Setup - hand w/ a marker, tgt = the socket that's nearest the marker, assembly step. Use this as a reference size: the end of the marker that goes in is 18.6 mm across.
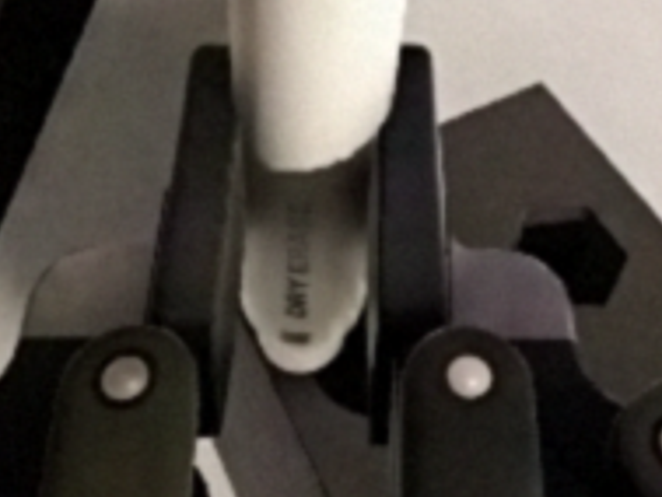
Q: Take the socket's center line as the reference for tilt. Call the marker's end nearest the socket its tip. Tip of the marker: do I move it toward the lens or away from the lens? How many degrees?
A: Toward the lens, 10°
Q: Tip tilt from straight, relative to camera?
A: 10° away from the camera.
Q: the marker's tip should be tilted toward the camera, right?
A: yes
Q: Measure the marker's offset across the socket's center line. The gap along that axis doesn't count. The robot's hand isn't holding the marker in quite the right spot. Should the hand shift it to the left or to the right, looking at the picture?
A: It should shift it to the right.
